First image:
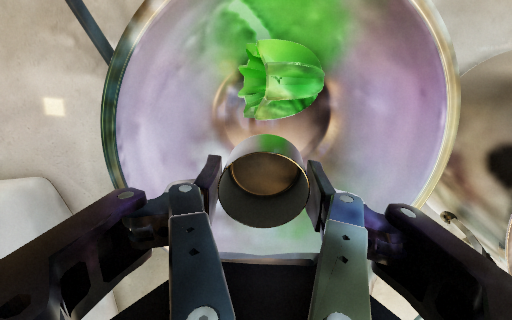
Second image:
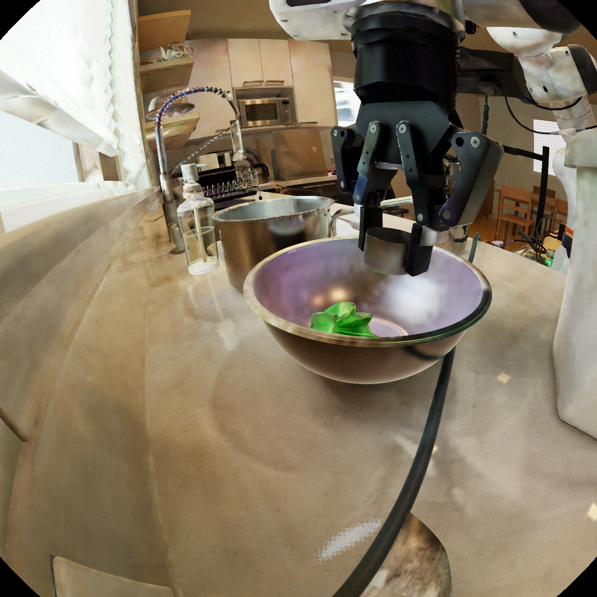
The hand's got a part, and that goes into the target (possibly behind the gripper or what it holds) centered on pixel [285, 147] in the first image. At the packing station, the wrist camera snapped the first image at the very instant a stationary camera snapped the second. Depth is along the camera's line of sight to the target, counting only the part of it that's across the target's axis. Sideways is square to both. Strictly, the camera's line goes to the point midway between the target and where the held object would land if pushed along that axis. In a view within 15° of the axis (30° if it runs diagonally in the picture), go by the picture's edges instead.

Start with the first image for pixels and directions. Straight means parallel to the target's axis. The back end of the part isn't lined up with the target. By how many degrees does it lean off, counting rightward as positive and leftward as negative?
-7°

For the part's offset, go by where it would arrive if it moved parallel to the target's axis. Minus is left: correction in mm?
14.7 mm

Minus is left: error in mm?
-14.7 mm

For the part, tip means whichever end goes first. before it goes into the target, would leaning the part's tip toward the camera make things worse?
yes

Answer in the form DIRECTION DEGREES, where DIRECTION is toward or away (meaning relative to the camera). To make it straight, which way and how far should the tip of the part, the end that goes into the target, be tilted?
away 3

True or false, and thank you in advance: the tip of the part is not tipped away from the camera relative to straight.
True

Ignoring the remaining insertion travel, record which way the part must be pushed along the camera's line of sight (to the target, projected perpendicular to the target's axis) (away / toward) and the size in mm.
Toward, 4.2 mm

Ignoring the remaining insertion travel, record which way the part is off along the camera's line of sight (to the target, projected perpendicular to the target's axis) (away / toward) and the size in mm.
Away, 4.2 mm
